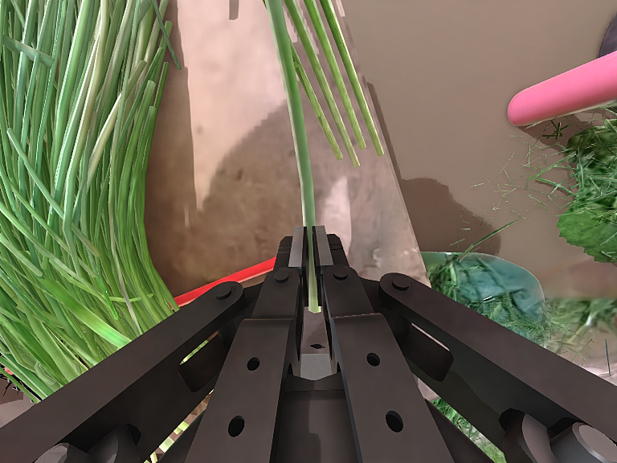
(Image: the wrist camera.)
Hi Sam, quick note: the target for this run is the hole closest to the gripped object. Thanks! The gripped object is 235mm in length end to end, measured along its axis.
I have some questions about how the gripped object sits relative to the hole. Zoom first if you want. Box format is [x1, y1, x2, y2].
[270, 250, 380, 360]
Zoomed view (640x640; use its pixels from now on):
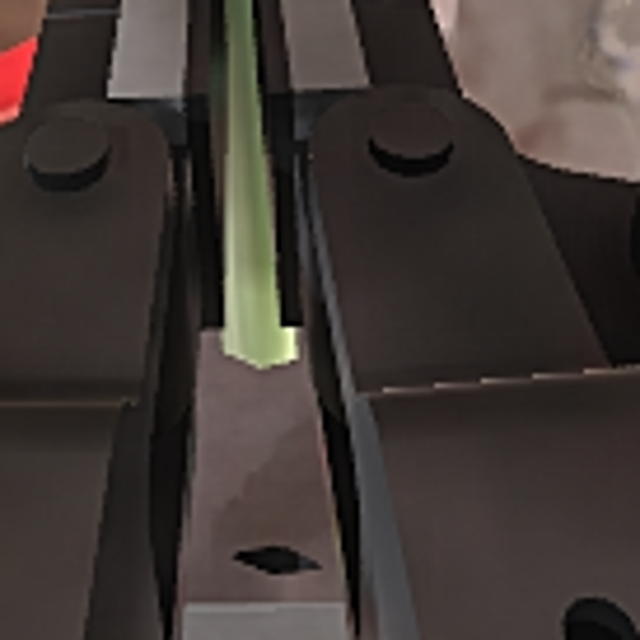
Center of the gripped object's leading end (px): [266, 368]
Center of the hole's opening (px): [276, 559]
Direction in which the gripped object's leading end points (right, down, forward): [0.16, 0.96, 0.23]
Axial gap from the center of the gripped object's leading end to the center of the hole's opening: 2.49 cm
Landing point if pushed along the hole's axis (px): [295, 554]
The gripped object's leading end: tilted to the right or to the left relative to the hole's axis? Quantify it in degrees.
Right, 1°
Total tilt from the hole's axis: 1°
